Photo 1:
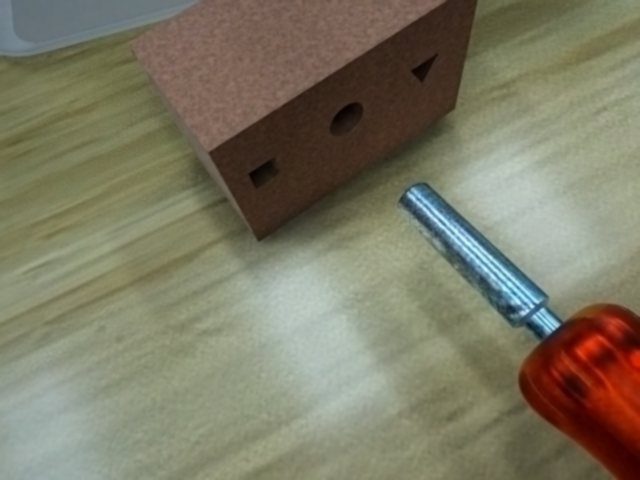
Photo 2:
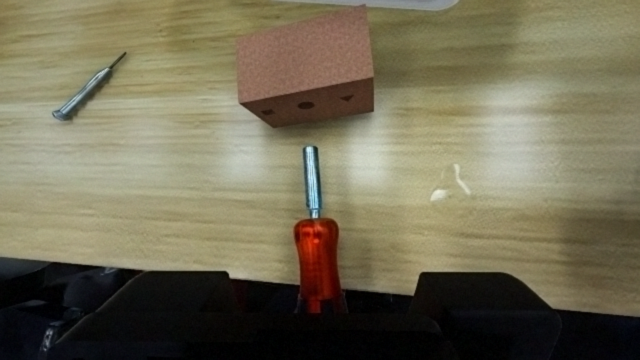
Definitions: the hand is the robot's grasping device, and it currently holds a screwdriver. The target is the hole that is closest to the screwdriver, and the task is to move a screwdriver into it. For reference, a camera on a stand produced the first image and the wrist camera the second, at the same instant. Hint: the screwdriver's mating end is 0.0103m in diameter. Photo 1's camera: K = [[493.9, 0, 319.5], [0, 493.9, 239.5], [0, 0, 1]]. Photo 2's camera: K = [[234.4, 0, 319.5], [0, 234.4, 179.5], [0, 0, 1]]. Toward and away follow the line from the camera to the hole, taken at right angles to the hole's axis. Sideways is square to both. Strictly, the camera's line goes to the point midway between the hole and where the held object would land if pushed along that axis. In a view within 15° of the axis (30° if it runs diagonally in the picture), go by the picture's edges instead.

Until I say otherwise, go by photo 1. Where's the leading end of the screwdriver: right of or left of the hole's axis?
left

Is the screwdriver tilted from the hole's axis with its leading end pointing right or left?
left

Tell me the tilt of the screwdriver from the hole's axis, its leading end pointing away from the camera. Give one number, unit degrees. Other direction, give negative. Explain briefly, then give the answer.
If it were straight, the screwdriver would be seen about 70° from end-on
It's seen about 66° from end-on
Its rear end leans 70 - 66 = 4° towards the camera, so its leading end points away from the camera
Answer: 4

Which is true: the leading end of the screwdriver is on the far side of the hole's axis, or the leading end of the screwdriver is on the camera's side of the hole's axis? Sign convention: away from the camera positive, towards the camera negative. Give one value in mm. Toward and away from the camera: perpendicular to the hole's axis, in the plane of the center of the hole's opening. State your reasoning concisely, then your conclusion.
Photo 1: leading end at (411, 196), hole at (346, 119)
Photo 2: leading end at (310, 148), hole at (306, 105)
Let g be the gap along the axis, d the offset away from photo 1's camera, and s the offset to the right in photo 1
s ≈ -1.5 mm
In photo 1 it looks 25.5 mm out along the axis: 0.85 g + 0.52 d = 25.5
In photo 2 it looks 0.4 mm across the axis (right is positive): 0.59 d + 0.81 s = 0.4
Solving: g = 28.3 mm, d = 2.7 mm
Answer: 2.7
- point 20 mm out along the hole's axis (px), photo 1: (392, 168)
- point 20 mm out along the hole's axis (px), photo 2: (308, 134)
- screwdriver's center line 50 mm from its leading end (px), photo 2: (315, 224)
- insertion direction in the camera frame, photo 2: [-0.08, -0.99, 0.11]
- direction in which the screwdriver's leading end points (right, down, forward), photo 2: [-0.08, -0.98, 0.19]
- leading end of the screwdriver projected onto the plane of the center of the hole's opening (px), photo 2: (306, 107)
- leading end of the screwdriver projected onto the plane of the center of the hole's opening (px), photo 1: (346, 127)
